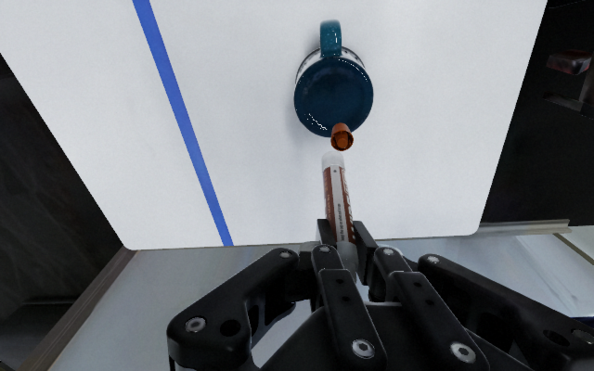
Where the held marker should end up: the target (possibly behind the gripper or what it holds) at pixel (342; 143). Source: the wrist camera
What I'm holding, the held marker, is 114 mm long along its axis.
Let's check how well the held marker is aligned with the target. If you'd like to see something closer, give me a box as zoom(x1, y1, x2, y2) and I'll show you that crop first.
zoom(280, 100, 380, 200)
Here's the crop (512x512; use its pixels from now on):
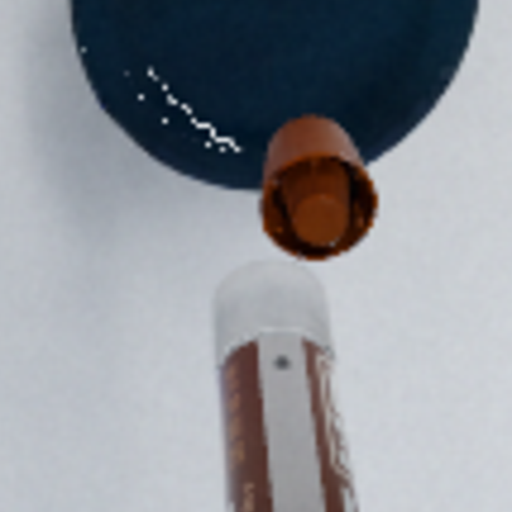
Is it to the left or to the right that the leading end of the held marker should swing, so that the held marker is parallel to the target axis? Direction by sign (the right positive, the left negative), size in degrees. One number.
0
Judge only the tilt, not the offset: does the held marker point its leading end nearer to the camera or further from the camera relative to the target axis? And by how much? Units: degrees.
Nearer, 13°
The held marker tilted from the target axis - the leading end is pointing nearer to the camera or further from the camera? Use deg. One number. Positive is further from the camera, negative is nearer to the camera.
-13
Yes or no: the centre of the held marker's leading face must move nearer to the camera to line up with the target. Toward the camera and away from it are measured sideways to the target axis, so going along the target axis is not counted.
Yes
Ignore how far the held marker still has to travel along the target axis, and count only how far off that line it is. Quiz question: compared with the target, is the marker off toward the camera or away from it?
Away from it
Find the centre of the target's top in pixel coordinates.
(321, 222)
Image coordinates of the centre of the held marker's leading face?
(268, 304)
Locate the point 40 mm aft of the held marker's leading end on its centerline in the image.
(289, 495)
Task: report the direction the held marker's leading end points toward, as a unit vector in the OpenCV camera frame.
[0.02, -0.71, 0.70]
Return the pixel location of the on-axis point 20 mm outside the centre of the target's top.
(330, 277)
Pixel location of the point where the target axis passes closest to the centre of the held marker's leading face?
(325, 248)
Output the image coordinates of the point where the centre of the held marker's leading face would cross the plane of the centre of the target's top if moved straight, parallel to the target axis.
(266, 276)
